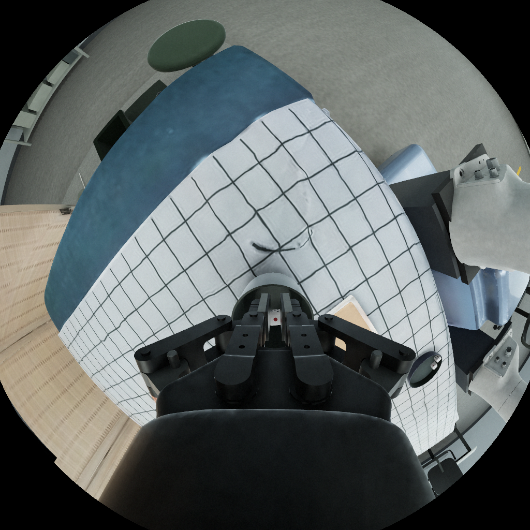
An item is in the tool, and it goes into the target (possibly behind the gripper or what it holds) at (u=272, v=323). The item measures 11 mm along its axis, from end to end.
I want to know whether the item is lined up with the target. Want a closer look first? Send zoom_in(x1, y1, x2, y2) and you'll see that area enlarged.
zoom_in(180, 220, 370, 410)
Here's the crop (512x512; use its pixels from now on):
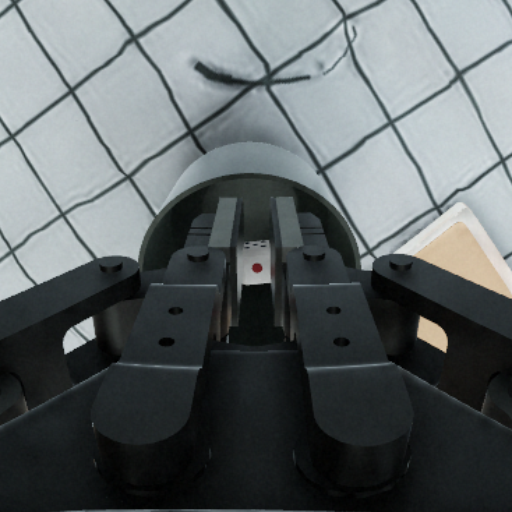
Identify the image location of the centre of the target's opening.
(249, 279)
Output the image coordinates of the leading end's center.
(257, 256)
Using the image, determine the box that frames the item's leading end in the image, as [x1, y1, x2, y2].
[237, 238, 276, 274]
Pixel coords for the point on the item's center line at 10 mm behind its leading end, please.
(257, 266)
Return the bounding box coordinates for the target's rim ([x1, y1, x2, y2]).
[142, 178, 355, 363]
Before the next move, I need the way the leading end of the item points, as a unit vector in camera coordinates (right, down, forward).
[0.06, -0.05, 1.00]
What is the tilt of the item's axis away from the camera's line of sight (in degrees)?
18
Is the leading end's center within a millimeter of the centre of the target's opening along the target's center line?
No
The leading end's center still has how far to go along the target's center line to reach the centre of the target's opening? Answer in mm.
6 mm
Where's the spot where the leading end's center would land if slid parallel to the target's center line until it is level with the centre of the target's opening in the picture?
(257, 247)
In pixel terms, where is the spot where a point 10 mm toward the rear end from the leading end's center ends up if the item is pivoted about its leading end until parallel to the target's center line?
(257, 271)
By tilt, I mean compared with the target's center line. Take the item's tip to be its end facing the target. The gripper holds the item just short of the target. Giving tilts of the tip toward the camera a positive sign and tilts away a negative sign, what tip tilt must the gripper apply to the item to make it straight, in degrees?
+9°
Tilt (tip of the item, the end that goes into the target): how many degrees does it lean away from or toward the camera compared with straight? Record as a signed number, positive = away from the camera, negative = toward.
9°
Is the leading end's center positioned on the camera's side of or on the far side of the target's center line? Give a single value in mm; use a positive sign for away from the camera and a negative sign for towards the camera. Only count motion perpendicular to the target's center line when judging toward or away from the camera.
-12
